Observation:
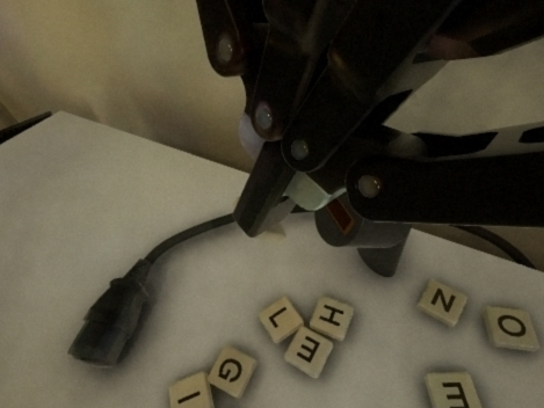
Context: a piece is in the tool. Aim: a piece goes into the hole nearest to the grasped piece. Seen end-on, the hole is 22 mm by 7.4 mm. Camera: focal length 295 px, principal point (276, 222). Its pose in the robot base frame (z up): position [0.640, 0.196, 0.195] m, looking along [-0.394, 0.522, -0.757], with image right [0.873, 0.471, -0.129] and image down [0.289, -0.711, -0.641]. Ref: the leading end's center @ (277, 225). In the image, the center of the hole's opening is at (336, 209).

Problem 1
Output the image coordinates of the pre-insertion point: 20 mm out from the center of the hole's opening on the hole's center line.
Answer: (303, 206)
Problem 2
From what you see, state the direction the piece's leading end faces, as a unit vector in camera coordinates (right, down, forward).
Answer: [0.74, 0.23, 0.63]
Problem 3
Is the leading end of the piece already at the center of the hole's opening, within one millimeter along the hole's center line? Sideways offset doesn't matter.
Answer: No
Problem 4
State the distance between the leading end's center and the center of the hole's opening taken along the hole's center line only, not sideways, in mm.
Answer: 33 mm
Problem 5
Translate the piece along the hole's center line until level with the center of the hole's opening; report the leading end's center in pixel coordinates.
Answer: (335, 228)
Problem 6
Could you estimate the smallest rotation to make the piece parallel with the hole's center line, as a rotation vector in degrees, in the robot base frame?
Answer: [10, -9, 0]
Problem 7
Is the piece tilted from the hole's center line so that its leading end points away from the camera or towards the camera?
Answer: Away
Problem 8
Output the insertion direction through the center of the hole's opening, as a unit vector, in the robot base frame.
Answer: [0.57, 0.63, -0.53]
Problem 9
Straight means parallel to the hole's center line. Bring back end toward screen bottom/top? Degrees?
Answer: Toward screen bottom, 11°
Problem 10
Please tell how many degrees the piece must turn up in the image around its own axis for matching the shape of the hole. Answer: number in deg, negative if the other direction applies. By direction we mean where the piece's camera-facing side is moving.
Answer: -2
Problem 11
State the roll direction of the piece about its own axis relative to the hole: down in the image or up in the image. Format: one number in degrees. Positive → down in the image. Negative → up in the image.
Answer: -2
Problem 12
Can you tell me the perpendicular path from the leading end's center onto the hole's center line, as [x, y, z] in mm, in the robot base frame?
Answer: [-2.2, 6.7, 5.7]
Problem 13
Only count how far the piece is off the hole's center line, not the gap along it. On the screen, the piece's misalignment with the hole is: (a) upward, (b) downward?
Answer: (b) downward
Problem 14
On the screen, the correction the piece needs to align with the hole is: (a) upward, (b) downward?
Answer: (a) upward
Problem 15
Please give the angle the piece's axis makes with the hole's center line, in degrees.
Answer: 14°
